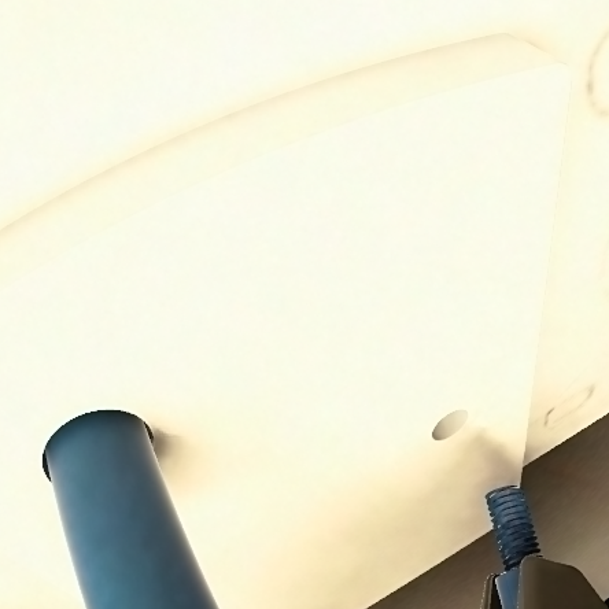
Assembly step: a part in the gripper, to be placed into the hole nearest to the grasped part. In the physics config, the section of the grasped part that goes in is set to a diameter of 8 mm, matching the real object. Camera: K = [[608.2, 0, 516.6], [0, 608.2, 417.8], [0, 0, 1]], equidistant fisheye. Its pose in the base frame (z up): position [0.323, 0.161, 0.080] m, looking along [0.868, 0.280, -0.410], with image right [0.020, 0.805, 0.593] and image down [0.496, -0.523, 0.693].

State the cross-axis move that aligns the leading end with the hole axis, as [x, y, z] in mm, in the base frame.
[-3.5, -0.8, 0.0]

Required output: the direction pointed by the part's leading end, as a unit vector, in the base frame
[-0.07, 0.36, -0.93]

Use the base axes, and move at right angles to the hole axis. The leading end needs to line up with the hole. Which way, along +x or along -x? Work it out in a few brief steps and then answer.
Move right ≈ -0.1 mm, along [-0.21, 0.98, 0.00]
Move to the far side ≈ -3.6 mm, along [0.98, 0.21, 0.00]
x: -0.1 × -0.21 + -3.6 × 0.98 = -3.5 mm
Answer: -x

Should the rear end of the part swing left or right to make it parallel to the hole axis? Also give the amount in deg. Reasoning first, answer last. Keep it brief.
Leading end at (503, 492)
10 mm back along its center line: (516, 537)
If it were straight, that would be at (533, 529)
The difference has a component of 18.3 px left
At about 4.96 px/mm, that's 18.3 / 4.96 = 3.7 mm
Its rear end leans asin(3.7 / 10) = 22° that way, so its leading end points right
Answer: 22 deg right

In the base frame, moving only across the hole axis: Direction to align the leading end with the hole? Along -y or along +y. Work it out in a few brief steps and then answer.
Move right ≈ -0.1 mm, along [-0.21, 0.98, 0.00]
Move to the far side ≈ -3.6 mm, along [0.98, 0.21, 0.00]
y: -0.1 × 0.98 + -3.6 × 0.21 = -0.9 mm
Answer: -y

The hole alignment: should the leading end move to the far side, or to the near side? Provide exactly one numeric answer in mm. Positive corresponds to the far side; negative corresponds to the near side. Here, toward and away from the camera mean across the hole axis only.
-3.6

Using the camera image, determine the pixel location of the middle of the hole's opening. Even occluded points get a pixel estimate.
(450, 425)

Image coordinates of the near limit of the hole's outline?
(444, 417)

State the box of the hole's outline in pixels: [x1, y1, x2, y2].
[432, 409, 468, 440]

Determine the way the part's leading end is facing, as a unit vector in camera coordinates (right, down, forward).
[-0.26, -0.87, 0.42]

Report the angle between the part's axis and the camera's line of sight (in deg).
72

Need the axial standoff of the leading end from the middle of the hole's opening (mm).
18.0

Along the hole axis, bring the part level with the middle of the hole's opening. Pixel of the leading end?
(455, 431)
